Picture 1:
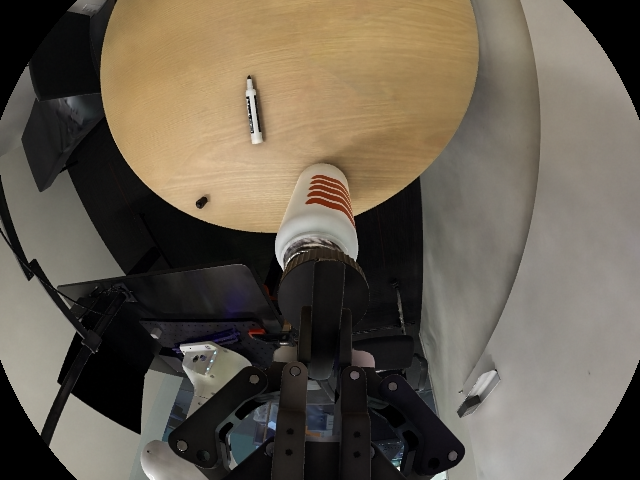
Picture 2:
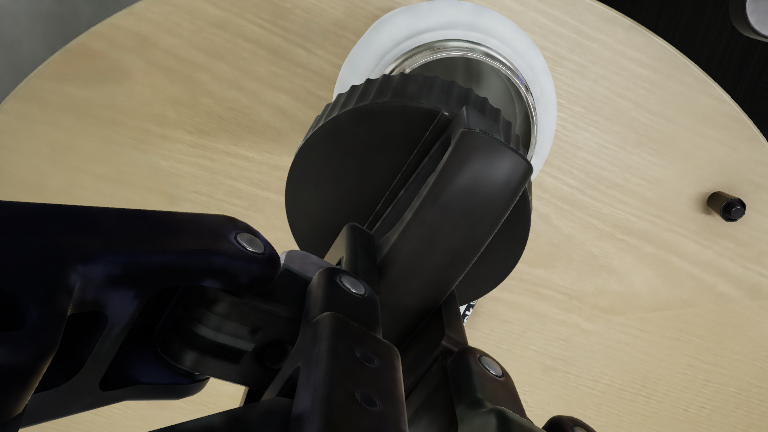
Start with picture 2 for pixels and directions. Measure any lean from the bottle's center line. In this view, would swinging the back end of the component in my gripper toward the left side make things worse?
Yes
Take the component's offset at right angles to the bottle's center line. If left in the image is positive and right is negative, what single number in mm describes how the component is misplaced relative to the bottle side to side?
+15 mm
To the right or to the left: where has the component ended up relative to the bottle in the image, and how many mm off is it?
To the left, 15 mm
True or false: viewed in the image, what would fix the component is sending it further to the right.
True
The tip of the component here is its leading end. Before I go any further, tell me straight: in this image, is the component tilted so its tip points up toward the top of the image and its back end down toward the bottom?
Yes
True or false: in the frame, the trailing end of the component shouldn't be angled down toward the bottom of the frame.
True
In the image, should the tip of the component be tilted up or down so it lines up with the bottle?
down
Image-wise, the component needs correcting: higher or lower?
Higher
